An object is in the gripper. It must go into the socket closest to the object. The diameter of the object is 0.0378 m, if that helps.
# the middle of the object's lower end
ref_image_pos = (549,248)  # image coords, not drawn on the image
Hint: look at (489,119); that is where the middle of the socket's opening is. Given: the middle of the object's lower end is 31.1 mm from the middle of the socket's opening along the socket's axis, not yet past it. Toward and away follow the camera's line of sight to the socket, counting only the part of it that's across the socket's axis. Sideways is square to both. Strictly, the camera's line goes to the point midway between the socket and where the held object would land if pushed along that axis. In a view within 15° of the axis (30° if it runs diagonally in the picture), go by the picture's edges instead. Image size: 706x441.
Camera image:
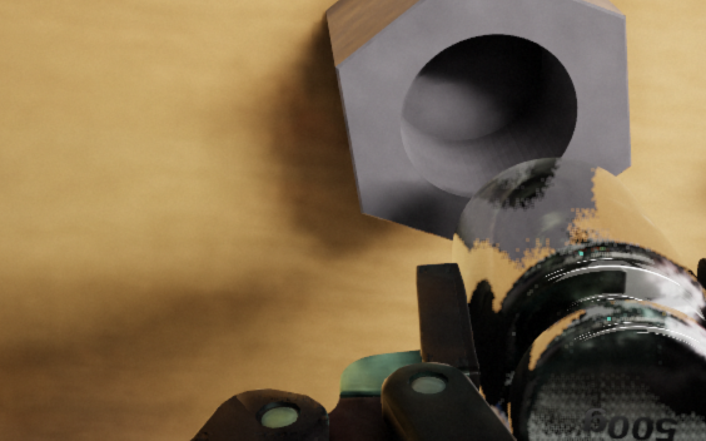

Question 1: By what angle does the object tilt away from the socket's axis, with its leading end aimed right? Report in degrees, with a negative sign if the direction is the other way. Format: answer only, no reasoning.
1

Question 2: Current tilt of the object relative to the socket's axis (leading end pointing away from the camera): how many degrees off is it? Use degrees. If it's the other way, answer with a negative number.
9

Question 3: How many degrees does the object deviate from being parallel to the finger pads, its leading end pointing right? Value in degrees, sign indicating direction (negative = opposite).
0

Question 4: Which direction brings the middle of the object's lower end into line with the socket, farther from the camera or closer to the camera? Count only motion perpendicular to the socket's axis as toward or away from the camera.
closer

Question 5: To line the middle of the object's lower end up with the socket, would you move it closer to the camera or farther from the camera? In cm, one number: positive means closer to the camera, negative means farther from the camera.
1.50
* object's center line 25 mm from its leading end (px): (576,307)
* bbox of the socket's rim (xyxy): [400, 34, 577, 198]
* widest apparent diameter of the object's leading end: 198 px
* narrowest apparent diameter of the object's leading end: 178 px
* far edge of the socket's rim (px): (523,188)
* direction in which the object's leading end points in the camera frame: [0.01, -0.29, 0.96]
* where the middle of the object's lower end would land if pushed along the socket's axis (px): (513,175)
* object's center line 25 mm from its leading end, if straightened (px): (586,324)
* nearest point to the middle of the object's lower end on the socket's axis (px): (522,186)
